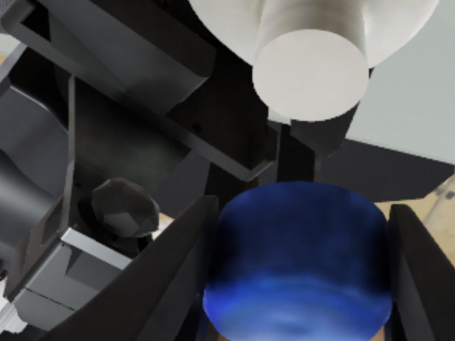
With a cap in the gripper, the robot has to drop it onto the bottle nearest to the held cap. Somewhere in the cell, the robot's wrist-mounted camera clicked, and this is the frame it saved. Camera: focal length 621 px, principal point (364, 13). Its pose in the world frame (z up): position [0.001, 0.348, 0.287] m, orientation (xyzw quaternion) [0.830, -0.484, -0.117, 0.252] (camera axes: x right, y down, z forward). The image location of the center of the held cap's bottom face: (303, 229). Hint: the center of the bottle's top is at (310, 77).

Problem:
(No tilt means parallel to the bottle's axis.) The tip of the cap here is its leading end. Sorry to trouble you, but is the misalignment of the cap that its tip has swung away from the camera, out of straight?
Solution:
No

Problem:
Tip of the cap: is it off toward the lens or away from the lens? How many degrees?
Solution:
Toward the lens, 8.8°

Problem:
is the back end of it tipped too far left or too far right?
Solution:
left

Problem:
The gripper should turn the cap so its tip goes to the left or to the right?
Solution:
So the tip goes to the left.

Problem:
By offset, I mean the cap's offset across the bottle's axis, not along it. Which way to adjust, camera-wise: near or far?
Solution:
Near.

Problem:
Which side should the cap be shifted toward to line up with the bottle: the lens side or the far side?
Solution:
the lens side

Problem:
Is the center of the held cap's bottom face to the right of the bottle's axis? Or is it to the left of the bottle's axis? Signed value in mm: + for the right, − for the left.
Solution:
-0.2

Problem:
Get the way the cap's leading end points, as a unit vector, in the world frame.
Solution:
[0.15, 0.04, -0.99]

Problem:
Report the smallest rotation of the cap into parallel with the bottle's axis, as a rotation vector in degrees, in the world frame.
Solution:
[-2, 9, 0]

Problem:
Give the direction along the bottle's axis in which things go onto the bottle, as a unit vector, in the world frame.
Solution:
[0.00, 0.00, -1.00]

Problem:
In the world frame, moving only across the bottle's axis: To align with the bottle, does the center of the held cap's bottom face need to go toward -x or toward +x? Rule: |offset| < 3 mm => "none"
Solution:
+x

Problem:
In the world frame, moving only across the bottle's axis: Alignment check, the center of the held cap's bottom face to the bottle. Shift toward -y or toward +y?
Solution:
+y
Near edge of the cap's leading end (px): (305, 180)
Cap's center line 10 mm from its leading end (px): (299, 288)
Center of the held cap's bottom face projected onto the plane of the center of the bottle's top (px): (309, 99)
